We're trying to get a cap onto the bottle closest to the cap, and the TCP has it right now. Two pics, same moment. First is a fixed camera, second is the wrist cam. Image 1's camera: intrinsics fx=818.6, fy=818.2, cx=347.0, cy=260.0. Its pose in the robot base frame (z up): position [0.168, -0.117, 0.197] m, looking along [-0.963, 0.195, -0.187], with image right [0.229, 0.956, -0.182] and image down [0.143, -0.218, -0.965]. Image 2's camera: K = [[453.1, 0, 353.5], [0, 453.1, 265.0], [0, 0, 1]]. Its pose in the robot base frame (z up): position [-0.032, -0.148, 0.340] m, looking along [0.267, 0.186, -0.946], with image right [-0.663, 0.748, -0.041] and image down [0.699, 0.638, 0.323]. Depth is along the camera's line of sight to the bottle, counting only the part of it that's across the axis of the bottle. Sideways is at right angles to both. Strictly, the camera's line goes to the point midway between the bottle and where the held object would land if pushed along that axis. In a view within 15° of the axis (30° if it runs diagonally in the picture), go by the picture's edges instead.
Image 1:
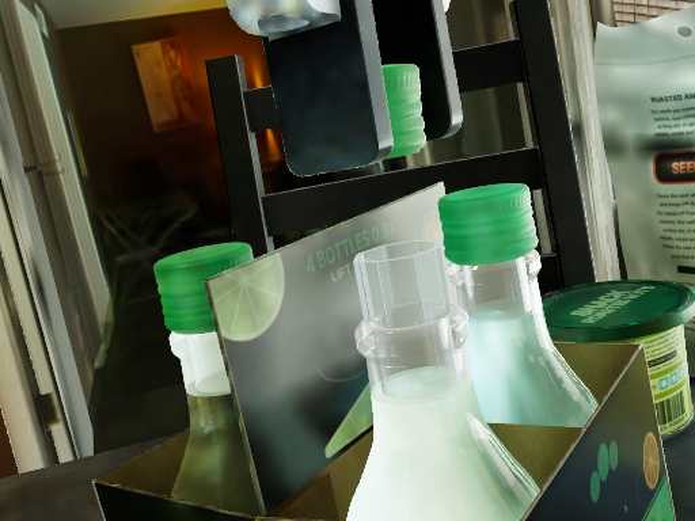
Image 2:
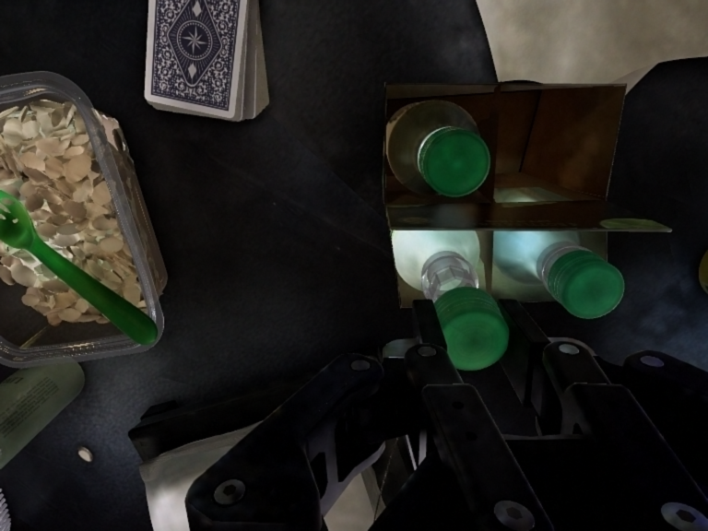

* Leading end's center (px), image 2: x=462, y=315
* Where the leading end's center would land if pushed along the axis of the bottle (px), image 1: x=384, y=252
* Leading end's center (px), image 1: x=366, y=155
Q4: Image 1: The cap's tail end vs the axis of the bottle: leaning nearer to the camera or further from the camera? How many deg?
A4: 2° nearer
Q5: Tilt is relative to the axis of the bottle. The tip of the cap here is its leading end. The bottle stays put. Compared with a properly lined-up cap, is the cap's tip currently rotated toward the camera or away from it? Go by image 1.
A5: The tip is rotated 2° away from the camera.
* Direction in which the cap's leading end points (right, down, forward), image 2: [0.03, -0.40, 0.92]
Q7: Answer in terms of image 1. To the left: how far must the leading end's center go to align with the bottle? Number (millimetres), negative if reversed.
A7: -3.0
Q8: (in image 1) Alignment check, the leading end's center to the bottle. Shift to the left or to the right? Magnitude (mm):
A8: 3.0 mm right
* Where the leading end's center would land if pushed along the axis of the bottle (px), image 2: x=453, y=293
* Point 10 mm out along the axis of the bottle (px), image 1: x=390, y=205
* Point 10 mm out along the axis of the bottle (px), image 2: x=461, y=308
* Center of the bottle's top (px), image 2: x=456, y=298
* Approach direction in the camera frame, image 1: [0.18, 0.97, 0.19]
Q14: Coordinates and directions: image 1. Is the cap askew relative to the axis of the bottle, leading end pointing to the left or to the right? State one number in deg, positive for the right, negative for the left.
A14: -4
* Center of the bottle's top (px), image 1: x=397, y=250
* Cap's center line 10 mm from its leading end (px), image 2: x=468, y=329
